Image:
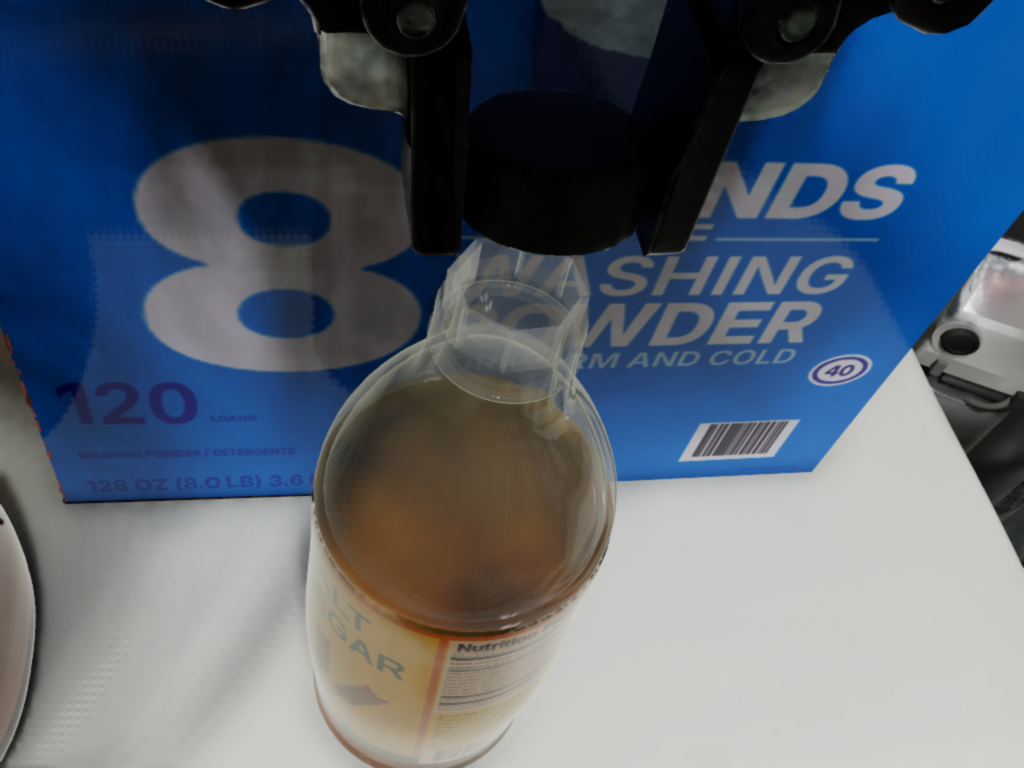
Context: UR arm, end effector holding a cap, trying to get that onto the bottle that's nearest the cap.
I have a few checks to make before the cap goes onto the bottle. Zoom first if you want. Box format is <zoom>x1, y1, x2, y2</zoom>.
<zoom>360, 50, 690, 380</zoom>
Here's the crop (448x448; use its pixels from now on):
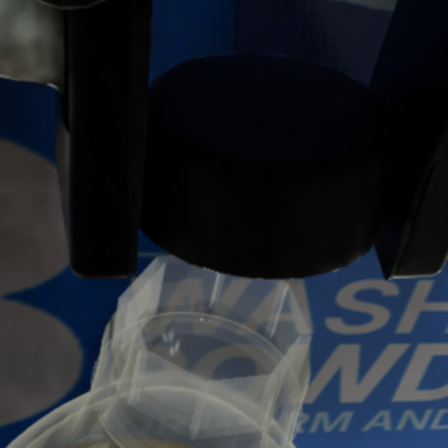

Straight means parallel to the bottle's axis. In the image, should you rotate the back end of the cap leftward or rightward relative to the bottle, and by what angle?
Rightward, 7°

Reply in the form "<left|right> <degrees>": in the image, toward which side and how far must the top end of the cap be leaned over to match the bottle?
right 7

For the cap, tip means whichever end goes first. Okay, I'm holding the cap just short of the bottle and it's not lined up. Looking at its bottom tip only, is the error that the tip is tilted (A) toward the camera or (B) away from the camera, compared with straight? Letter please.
A

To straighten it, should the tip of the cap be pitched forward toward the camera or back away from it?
The tip should be pitched back away from the camera.

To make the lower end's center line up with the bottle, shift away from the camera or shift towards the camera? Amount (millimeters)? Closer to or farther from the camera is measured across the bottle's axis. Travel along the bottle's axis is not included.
Towards, 3.5 mm

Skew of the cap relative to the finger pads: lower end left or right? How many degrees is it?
Right, 1 degree

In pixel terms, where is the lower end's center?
(255, 208)

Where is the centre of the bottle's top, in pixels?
(215, 316)

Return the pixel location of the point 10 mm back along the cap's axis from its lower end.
(265, 131)

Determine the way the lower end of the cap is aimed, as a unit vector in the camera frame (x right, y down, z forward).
[-0.08, 0.74, 0.67]

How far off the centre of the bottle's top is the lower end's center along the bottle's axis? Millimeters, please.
15.5 mm

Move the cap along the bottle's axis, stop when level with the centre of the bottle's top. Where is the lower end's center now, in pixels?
(230, 300)

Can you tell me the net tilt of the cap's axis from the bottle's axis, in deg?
11 degrees
